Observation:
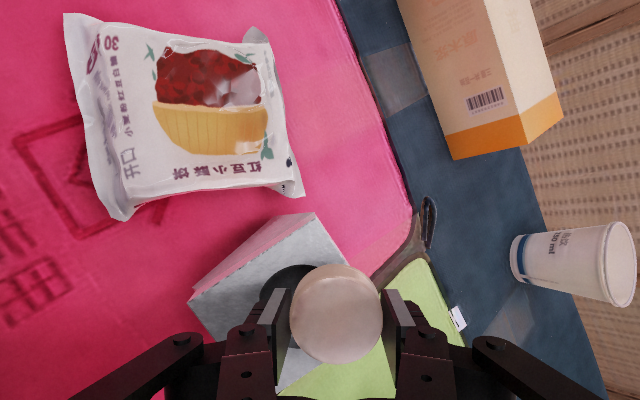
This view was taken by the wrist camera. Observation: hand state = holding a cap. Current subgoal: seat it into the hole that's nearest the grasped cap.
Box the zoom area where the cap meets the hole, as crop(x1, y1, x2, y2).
crop(170, 100, 470, 400)
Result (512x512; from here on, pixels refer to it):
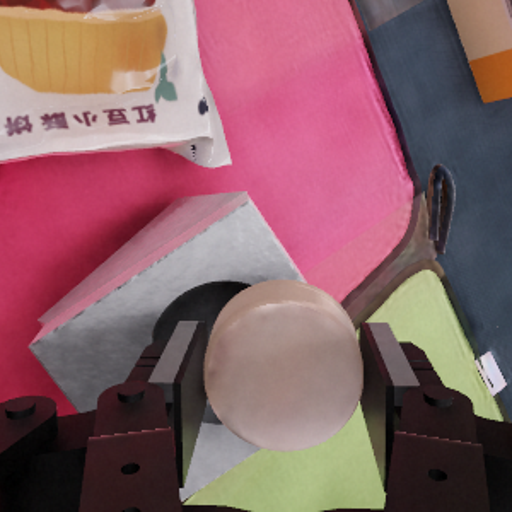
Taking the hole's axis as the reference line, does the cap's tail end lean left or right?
left
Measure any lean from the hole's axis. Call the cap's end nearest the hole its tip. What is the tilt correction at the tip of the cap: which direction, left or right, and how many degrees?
Left, 7°
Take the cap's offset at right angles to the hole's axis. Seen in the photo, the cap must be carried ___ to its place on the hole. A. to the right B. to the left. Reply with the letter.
B
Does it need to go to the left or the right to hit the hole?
left
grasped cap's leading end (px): [283, 351]
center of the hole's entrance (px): [224, 353]
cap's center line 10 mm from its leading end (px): [283, 367]
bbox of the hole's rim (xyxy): [148, 280, 298, 424]
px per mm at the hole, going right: 3.6
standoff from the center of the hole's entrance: 0.005 m
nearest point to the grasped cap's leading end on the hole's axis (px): [224, 361]
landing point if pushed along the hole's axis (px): [281, 343]
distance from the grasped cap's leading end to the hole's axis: 0.016 m
